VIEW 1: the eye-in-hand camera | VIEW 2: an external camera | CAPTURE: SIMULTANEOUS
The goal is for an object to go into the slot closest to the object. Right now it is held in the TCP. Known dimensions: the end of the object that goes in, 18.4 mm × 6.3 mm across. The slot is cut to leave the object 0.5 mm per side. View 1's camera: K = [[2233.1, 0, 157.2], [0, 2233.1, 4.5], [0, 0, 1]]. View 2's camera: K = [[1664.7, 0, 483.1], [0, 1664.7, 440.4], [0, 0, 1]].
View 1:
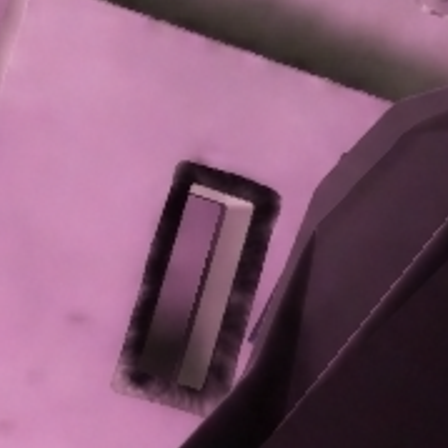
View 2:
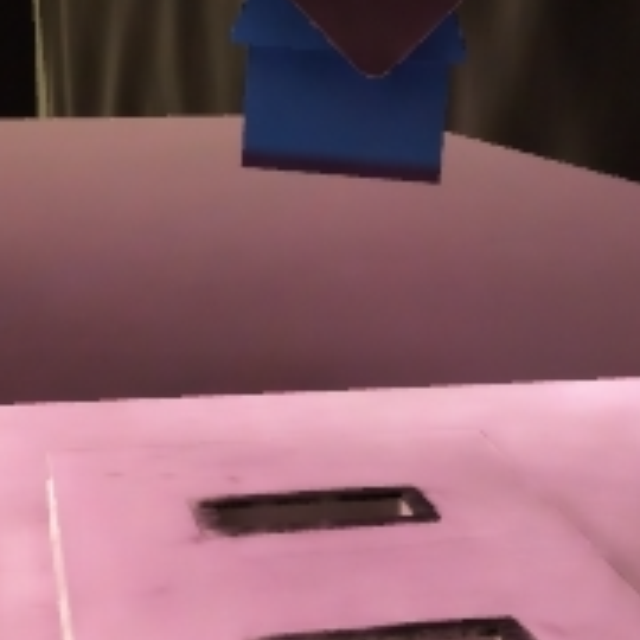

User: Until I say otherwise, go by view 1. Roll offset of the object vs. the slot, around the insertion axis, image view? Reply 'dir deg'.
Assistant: cw 13

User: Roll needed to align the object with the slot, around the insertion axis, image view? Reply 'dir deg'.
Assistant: ccw 13

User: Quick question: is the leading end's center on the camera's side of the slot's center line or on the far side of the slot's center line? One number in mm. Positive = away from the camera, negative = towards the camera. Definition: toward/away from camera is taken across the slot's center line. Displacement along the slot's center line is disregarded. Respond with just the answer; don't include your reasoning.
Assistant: 0

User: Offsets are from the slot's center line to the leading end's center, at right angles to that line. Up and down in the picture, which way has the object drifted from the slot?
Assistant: Up

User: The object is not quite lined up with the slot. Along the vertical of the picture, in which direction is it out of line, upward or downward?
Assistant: Upward

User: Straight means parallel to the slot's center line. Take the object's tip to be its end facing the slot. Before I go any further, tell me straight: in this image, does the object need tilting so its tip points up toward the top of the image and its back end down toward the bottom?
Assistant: Yes
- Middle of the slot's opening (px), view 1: [198, 286]
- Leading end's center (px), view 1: [325, 264]
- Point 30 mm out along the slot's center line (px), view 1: [312, 294]
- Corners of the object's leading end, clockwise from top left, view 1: [342, 152], [401, 189], [308, 378], [246, 341]
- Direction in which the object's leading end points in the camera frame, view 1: [-0.32, 0.16, 0.93]
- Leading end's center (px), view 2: [341, 171]
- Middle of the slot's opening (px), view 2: [315, 509]
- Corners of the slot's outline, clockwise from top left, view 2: [212, 503], [402, 491], [419, 515], [222, 527]
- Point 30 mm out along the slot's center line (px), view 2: [316, 207]
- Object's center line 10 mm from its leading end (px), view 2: [349, 63]
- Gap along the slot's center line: 33 mm
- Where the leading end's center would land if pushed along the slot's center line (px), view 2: [339, 504]
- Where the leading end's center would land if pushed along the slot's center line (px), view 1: [197, 259]

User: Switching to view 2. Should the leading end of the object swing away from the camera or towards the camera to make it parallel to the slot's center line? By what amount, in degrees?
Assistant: Away, 1 deg
